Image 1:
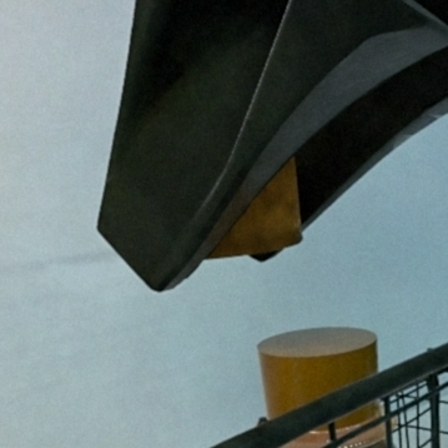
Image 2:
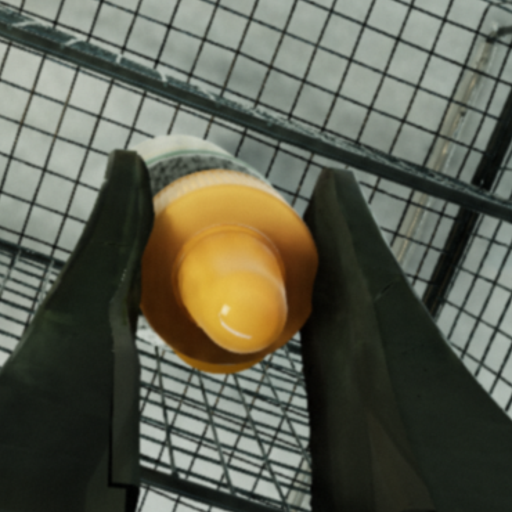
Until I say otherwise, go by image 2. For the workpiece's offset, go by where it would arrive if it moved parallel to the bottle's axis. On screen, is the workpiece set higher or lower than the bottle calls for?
higher
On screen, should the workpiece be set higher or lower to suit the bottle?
lower
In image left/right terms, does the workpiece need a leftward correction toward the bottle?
No
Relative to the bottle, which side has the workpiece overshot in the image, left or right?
Left
